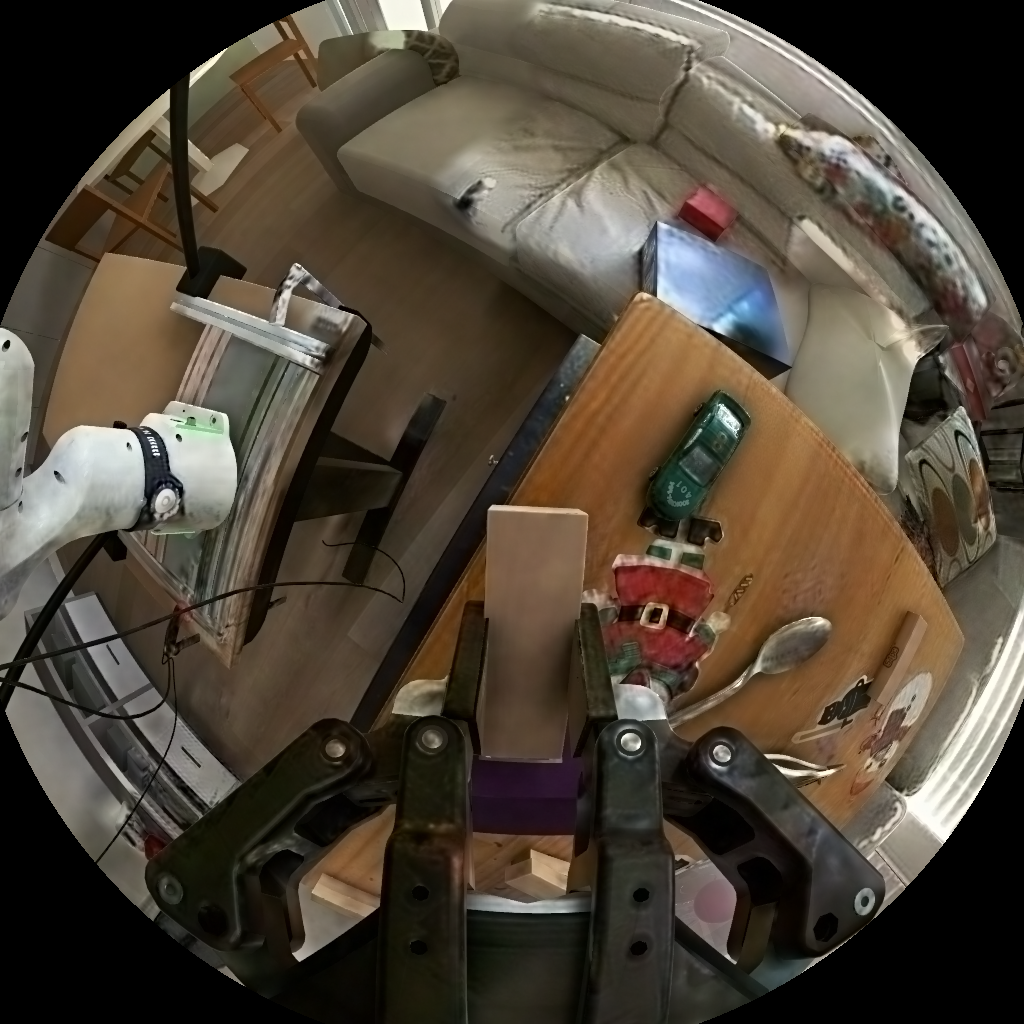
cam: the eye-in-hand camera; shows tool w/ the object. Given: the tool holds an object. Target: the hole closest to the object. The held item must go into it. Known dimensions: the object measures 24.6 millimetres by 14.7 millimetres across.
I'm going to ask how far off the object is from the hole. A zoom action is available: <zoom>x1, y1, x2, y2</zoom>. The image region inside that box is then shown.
<zoom>230, 390, 760, 920</zoom>
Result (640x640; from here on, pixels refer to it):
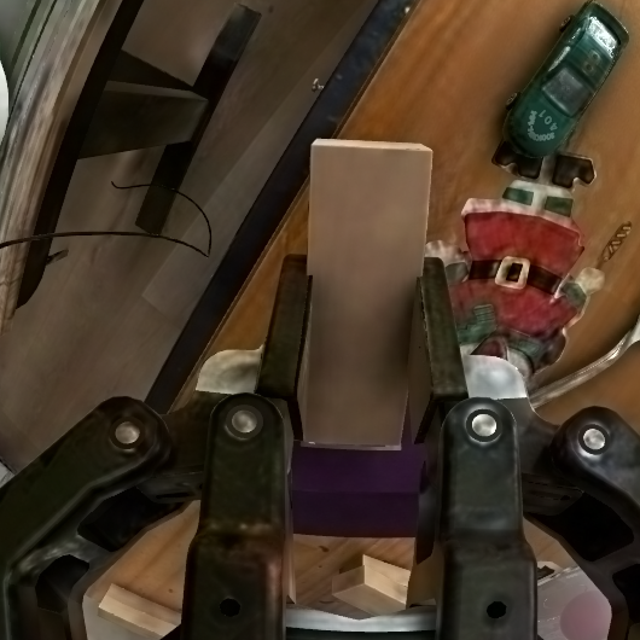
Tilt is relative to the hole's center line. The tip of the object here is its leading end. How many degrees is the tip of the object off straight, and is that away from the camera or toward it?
11°, toward the camera
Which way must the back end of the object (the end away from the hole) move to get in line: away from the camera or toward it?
Toward it
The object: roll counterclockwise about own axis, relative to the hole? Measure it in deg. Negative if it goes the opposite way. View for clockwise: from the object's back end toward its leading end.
+1
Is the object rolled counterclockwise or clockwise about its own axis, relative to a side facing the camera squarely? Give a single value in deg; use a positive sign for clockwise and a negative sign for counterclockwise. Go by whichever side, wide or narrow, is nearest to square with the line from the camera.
-3
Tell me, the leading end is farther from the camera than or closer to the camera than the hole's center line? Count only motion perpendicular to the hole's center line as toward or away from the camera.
Closer
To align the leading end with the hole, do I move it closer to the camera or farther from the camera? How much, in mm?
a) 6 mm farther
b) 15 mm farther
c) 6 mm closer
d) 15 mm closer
b
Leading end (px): (351, 427)
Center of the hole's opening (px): (351, 426)
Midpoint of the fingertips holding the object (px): (361, 282)
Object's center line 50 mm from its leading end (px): (364, 255)
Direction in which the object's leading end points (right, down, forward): [-0.05, 0.99, 0.10]
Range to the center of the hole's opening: 15.1 cm
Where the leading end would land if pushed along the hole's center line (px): (348, 463)
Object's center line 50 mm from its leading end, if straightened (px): (363, 273)
